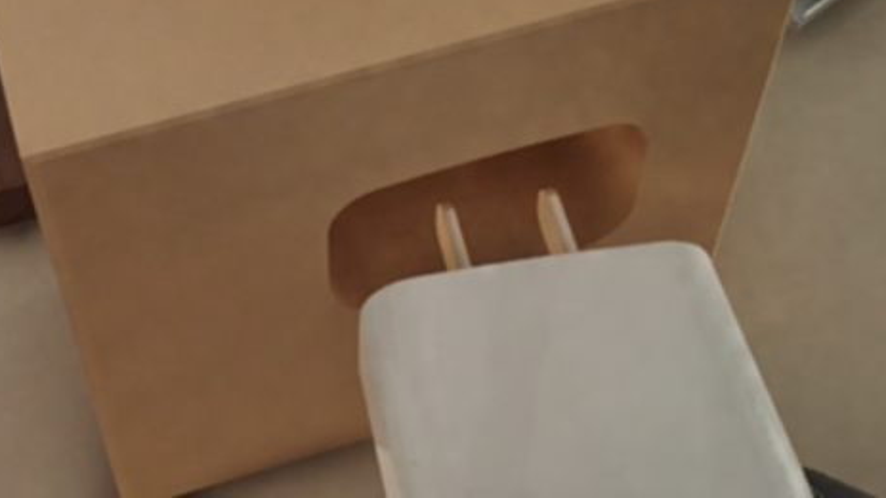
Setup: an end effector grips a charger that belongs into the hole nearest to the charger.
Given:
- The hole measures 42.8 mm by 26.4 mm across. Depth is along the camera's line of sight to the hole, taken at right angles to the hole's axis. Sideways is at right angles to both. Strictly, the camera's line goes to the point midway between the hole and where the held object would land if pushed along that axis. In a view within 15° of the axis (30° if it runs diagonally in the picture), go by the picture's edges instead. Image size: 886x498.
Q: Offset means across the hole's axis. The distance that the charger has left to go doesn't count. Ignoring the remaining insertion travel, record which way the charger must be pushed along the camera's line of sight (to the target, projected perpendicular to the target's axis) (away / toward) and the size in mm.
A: Away, 7.1 mm
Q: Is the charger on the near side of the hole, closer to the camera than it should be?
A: Yes
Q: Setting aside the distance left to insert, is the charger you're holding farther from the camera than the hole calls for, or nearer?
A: Nearer
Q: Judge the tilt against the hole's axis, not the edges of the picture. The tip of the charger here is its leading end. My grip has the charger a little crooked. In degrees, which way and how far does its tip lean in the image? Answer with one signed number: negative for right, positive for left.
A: -8.2°
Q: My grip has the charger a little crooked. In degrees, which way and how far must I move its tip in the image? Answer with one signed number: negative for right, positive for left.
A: 8.2°
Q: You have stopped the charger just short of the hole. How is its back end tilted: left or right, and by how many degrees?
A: Left, 8.2°
